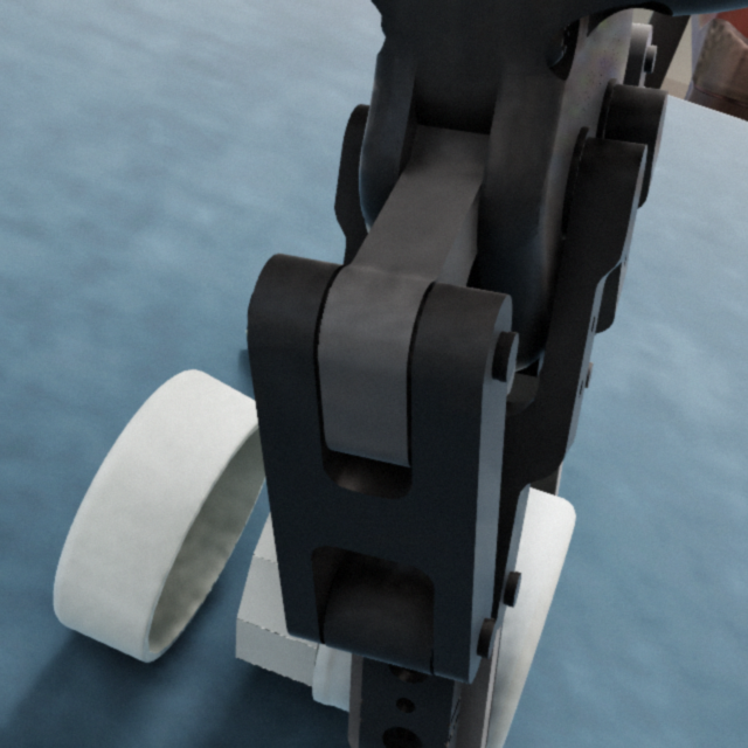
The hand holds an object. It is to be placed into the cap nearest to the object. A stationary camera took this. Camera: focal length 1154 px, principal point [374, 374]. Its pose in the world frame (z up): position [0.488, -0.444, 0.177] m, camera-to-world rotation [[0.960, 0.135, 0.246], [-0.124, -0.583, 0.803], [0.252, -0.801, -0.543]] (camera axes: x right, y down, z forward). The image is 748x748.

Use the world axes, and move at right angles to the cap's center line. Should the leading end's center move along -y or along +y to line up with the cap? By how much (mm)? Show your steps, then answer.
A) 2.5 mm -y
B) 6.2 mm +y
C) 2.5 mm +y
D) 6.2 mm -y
Move down in the image ≈ 4.8 mm, along [-0.35, -0.60, -0.72]
Move farther from the camera ≈ 0.6 mm, along [0.30, 0.66, -0.69]
y: 4.8 × -0.6 + 0.6 × 0.66 = -2.5 mm
Final answer: A
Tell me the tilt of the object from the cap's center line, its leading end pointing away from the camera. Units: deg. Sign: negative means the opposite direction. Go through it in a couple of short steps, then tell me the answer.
If it were straight, the object would be seen about 83° from end-on
It's seen about 78° from end-on
Its tail end leans 83 - 78 = 5° closer to the camera, so its leading end points farther from the camera
Final answer: 5
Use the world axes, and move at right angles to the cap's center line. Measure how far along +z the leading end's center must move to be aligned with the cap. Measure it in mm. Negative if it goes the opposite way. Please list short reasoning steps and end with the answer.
Move down in the image ≈ 4.8 mm, along [-0.35, -0.60, -0.72]
Move farther from the camera ≈ 0.6 mm, along [0.30, 0.66, -0.69]
z: 4.8 × -0.72 + 0.6 × -0.69 = -3.9 mm
Final answer: -3.9
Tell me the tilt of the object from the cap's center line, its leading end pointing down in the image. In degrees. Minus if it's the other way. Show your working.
Leading end at [287, 543]
30 mm back along its center line: [438, 597]
If it were straight, that would be at [431, 615]
The difference has a component of 18.8 px up in the image
At about 5.51 px/mm, that's 18.8 / 5.51 = 3.4 mm
Its tail end leans asin(3.4 / 30) = 7° that way, so its leading end points down in the image
Final answer: 7
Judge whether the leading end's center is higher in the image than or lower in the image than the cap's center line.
Higher
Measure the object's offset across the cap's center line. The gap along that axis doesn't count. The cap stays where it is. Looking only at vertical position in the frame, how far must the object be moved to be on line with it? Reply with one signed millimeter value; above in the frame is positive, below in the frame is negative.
-4.8 mm
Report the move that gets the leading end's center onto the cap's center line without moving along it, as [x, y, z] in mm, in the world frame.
[-1.5, -2.5, -3.9]
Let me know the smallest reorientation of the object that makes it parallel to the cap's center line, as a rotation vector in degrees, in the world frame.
[4, 7, -1]
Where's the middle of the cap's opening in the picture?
[215, 535]
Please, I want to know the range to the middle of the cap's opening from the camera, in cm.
22.2 cm
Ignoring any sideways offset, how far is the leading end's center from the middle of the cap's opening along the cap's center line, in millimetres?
12.9 mm
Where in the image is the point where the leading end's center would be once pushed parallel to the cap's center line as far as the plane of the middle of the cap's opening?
[226, 512]
